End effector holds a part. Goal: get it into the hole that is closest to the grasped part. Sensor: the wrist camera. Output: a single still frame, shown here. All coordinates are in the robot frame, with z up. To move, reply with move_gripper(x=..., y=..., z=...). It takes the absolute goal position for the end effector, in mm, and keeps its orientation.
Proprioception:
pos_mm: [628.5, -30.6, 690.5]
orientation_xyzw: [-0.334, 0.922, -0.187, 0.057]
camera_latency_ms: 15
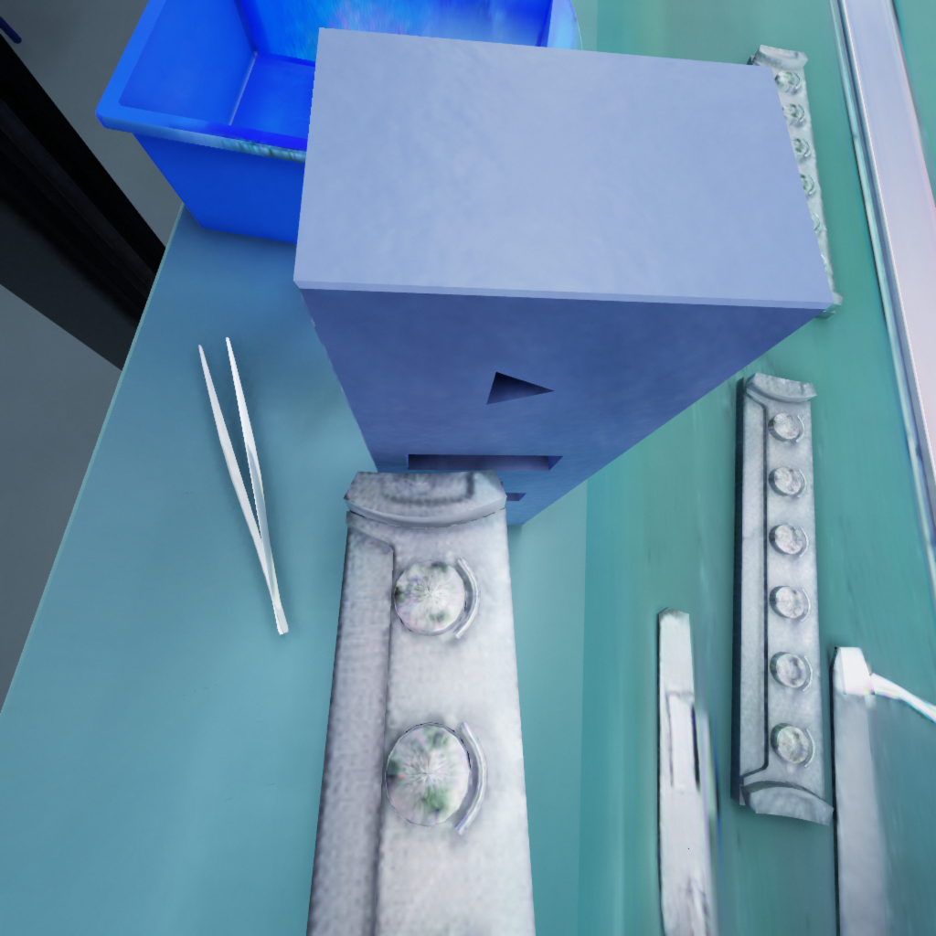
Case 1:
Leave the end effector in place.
move_gripper(x=628.5, y=-30.6, z=690.5)
